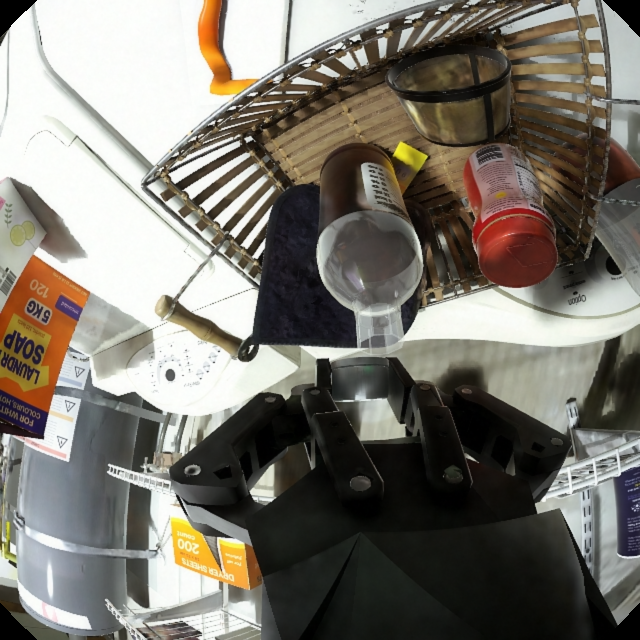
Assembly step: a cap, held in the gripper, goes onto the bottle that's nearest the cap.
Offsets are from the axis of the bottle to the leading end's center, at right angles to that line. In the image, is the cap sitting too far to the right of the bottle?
No
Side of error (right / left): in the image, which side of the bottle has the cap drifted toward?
Left
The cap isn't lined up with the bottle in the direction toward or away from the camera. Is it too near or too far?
Too far
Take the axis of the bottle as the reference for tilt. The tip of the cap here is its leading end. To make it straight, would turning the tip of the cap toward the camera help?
No
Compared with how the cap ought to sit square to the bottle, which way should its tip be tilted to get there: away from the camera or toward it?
Away from the camera
